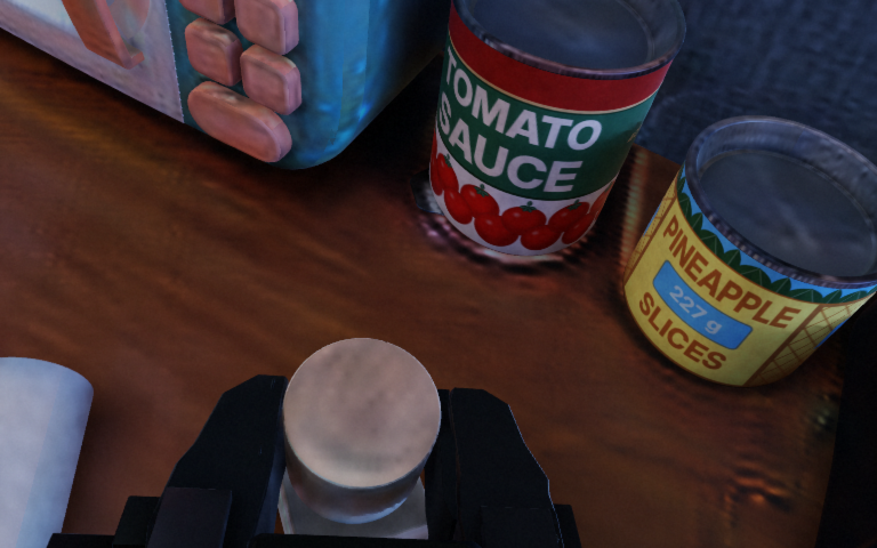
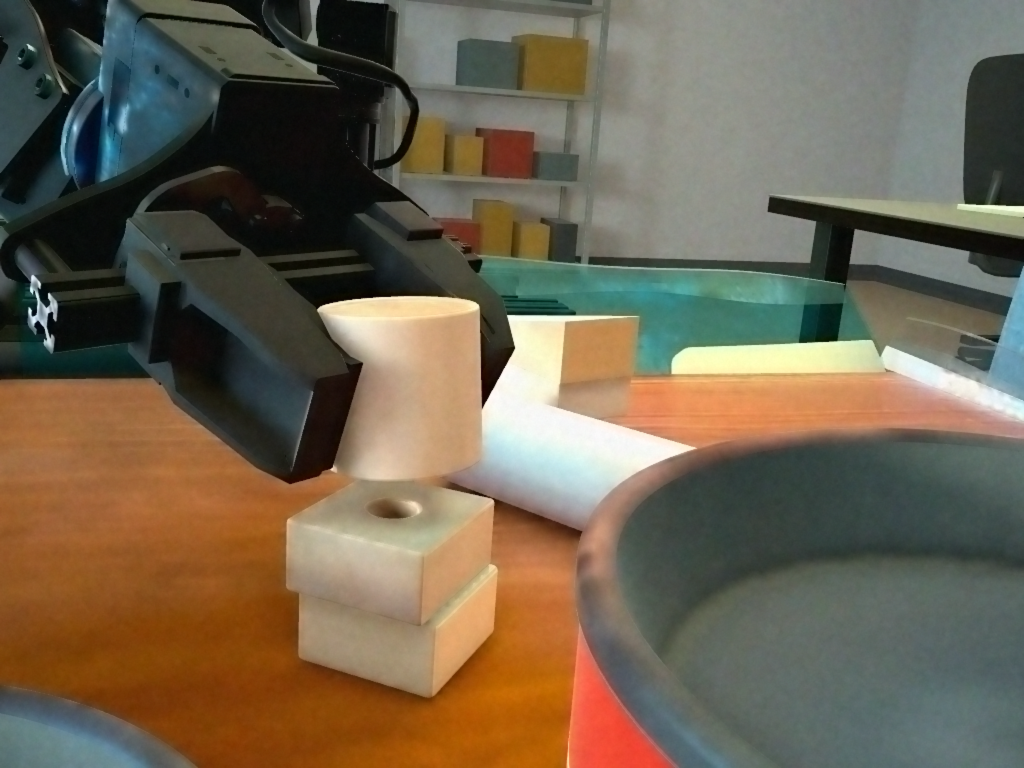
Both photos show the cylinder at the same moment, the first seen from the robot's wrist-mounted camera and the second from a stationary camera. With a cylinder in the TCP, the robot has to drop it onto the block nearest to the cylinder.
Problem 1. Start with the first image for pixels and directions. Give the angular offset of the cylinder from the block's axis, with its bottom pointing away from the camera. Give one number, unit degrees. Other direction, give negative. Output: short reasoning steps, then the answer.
If it were straight, the cylinder would be seen about 22° from end-on
It's seen about 17° from end-on
Its tail end leans 22 - 17 = 5° nearer to the camera, so its bottom points further from the camera
So: 5

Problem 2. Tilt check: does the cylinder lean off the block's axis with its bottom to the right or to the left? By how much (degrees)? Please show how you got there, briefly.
Bottom at (354, 455)
20 mm back along its center line: (360, 425)
If it were straight, that would be at (358, 416)
The difference has a component of 2.2 px to the right
At about 5.01 px/mm, that's 2.2 / 5.01 = 0.4 mm
Its tail end leans asin(0.4 / 20) = 1° that way, so its bottom points to the left
So: 1 degree left

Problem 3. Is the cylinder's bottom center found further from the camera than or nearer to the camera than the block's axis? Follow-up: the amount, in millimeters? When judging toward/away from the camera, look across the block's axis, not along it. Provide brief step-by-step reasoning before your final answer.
The first image: bottom at (354, 455), block at (352, 481)
The second image: bottom at (404, 458), block at (395, 508)
Let g be the gap along the axis, d the offset away from the first image's camera, and s the offset to the right in the first image
s ≈ -0.1 mm
In the first image it looks 5.7 mm out along the axis: 0.35 g + 0.94 d = 5.7
In the second image it looks 9.4 mm out along the axis: 0.93 g - 0.29 d - 0.24 s = 9.4
Solving: g = 10.7 mm, d = 2.1 mm
So: 2.1 mm further
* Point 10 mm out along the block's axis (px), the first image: (354, 465)
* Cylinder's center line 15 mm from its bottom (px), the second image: (401, 381)
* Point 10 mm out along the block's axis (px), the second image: (397, 459)
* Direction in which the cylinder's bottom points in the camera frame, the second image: [0.01, 0.98, 0.21]
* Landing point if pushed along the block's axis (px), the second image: (402, 511)
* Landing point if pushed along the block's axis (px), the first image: (352, 473)

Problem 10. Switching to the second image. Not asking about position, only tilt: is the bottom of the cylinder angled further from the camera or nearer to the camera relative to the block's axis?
Nearer
